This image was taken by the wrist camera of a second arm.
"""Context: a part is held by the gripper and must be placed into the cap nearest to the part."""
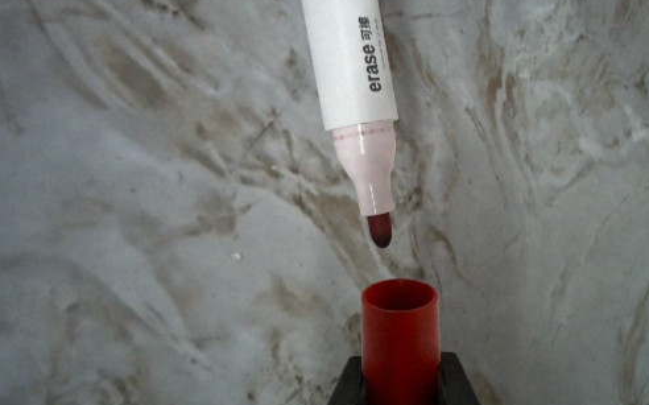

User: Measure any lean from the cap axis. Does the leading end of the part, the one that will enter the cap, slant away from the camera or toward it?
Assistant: toward
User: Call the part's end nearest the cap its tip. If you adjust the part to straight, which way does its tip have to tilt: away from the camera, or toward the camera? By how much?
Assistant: Away from the camera, 5.4 degrees
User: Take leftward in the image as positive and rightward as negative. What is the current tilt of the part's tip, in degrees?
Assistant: -8.9°
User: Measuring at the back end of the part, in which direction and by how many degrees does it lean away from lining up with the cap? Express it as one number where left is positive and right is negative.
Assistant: +8.9°
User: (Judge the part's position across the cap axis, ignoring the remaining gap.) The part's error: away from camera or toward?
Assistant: Away from the camera.
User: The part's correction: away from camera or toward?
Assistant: Toward the camera.
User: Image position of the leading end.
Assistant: (384, 248)
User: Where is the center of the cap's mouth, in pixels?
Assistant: (399, 293)
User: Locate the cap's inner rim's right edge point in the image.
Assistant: (432, 293)
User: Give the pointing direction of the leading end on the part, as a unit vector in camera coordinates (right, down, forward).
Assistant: [0.17, 0.98, 0.05]
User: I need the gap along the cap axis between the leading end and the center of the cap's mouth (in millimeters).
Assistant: 7 mm
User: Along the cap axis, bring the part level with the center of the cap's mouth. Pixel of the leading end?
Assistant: (384, 281)
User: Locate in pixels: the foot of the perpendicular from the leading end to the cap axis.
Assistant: (399, 258)
